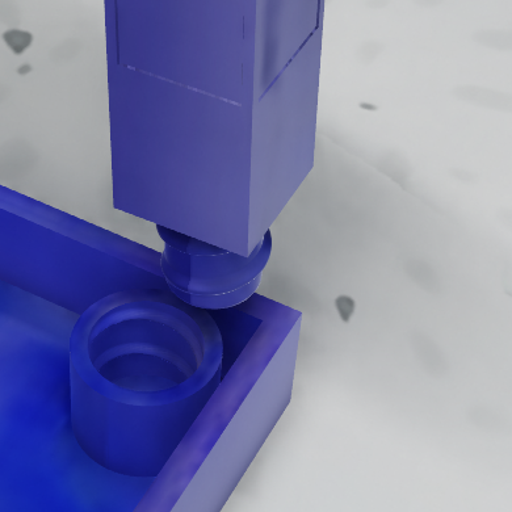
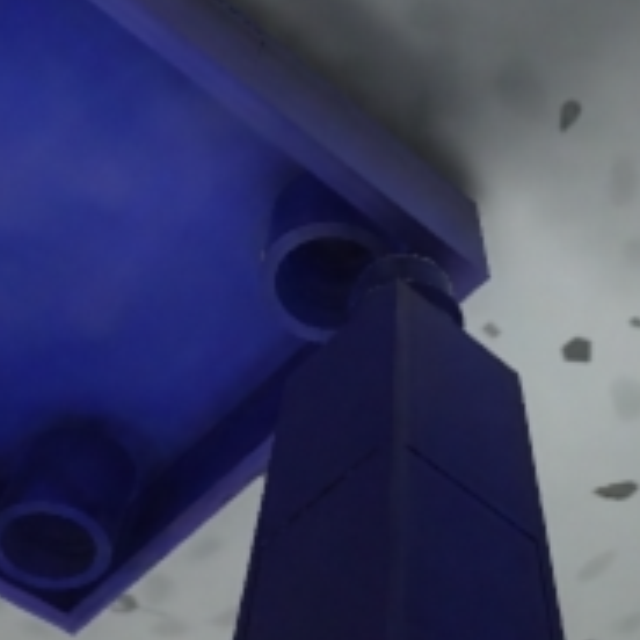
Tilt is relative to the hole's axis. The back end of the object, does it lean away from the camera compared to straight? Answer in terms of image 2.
No
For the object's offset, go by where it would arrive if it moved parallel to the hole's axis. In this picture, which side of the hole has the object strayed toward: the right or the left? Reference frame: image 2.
It has strayed toward the right.
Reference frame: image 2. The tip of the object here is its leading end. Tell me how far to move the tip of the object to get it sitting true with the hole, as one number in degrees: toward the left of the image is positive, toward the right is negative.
2°
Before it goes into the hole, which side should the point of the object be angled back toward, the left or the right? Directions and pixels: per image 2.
It should be angled back toward the left.
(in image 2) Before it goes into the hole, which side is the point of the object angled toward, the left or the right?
It's angled toward the right.
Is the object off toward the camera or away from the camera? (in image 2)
toward the camera
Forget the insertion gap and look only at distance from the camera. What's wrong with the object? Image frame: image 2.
Too close to the camera.
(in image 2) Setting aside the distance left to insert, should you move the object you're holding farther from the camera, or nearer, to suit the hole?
Farther
